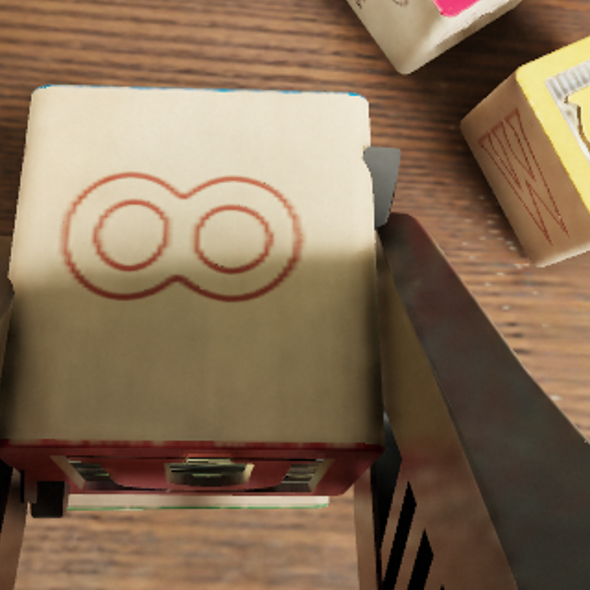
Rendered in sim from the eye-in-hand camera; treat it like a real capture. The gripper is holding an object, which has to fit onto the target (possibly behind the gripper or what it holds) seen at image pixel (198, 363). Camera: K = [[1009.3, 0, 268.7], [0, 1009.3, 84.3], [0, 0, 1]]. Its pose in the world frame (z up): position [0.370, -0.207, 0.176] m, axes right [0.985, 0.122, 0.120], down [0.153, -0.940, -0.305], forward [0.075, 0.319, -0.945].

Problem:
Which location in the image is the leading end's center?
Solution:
[199, 343]

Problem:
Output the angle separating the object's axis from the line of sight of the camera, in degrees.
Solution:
14°

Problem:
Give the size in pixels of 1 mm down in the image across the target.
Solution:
9.4

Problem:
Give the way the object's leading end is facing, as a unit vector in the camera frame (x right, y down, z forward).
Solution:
[-0.05, 0.47, 0.88]

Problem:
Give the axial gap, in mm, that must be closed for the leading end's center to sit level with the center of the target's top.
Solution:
Can't tell exactly from nearly end-on: probably 0 to 11 mm. A side view would settle it.

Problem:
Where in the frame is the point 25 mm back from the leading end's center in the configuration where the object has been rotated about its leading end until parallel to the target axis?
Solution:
[215, 324]

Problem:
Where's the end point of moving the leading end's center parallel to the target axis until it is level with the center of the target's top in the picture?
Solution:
[196, 347]

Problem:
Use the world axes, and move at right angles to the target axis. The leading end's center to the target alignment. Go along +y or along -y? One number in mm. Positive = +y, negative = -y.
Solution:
-1.7

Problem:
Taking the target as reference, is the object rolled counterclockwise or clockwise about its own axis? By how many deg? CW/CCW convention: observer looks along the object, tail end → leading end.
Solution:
clockwise, 1°

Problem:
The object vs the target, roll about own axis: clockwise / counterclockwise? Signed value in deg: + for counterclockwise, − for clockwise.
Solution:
-1

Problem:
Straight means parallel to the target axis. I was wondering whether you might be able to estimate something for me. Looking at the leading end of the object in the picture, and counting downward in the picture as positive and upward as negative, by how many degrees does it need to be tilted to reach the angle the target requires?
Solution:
-10°

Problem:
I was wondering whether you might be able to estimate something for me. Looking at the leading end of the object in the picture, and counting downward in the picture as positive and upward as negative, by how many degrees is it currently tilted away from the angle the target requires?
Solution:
+10°

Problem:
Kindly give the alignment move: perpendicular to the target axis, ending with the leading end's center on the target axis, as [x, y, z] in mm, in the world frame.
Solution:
[0.5, -1.7, 0.0]

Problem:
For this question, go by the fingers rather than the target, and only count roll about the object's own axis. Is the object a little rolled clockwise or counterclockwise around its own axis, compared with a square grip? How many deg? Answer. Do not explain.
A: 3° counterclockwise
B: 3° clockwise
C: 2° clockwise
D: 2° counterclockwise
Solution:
C

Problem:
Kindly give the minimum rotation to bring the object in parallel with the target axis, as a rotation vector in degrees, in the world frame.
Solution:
[10, 5, 0]

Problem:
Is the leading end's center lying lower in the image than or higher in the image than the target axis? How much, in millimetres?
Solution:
higher, 1.7 mm

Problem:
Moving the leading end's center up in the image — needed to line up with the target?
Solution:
no

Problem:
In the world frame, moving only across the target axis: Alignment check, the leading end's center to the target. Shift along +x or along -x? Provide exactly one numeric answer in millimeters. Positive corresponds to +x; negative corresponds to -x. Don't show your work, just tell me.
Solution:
0.5
